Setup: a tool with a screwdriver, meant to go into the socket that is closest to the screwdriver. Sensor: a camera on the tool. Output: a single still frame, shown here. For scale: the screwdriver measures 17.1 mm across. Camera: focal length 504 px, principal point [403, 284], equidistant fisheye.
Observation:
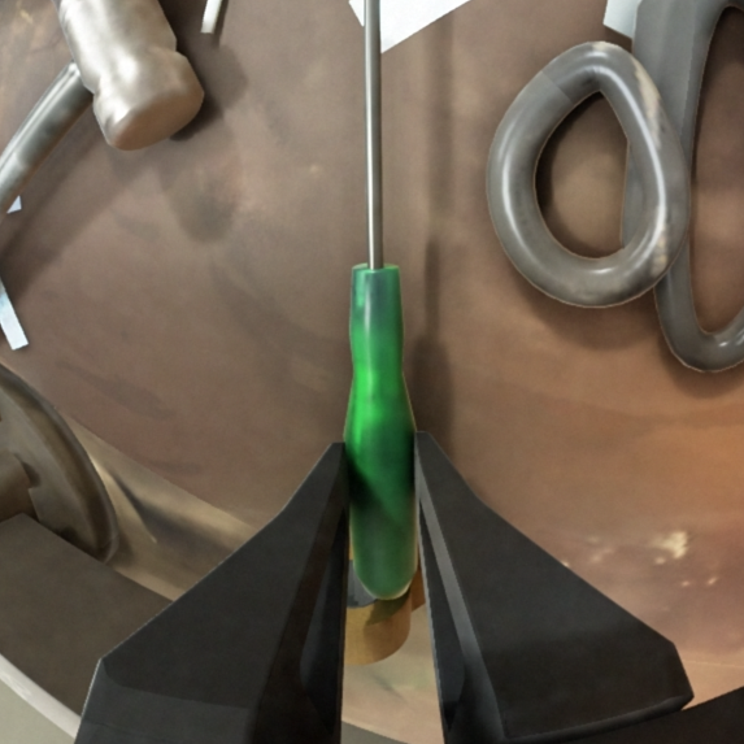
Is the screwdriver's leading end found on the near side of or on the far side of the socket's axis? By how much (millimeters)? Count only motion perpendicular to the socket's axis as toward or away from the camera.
2 mm to the near side
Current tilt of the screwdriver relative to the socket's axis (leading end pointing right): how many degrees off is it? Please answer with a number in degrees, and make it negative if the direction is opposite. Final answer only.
+1
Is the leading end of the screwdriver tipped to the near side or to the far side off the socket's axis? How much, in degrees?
0°
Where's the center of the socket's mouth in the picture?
[352, 583]
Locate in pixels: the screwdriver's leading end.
[386, 585]
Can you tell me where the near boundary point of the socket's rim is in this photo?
[353, 606]
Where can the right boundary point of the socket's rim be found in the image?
[384, 582]
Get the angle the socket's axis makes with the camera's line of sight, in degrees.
41
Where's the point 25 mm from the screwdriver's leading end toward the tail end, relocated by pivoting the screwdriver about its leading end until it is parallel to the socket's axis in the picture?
[385, 522]
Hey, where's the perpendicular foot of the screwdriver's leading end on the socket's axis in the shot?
[352, 580]
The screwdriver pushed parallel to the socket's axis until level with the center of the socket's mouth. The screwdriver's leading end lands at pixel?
[386, 588]
